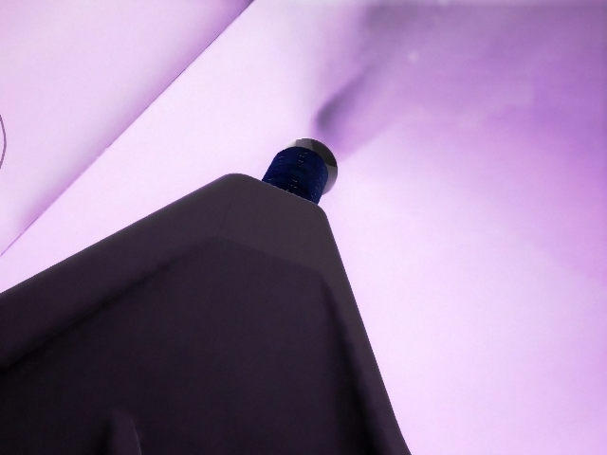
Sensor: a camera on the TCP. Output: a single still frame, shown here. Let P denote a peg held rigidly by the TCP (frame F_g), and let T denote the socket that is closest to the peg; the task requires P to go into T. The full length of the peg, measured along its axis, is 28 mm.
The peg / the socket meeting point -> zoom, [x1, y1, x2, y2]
[240, 60, 400, 220]
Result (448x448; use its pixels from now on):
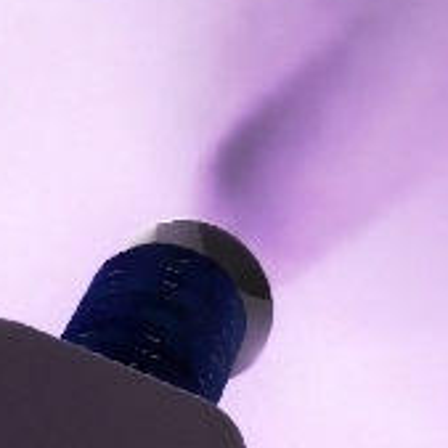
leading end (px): [167, 313]
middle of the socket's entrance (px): [190, 303]
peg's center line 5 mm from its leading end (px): [143, 362]
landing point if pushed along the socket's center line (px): [215, 268]
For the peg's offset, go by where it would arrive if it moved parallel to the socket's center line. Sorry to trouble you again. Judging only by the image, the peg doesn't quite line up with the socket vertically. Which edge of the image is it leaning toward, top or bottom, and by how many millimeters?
Top, 2.1 mm
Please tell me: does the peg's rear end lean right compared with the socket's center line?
yes
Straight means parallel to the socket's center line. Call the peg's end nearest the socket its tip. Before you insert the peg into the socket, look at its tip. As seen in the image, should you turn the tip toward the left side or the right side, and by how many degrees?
The right side, 8 degrees
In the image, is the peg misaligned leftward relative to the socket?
No
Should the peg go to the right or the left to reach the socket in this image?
The left
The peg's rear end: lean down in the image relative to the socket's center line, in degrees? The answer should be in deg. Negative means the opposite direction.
7
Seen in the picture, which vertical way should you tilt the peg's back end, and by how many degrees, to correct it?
Up, 7°
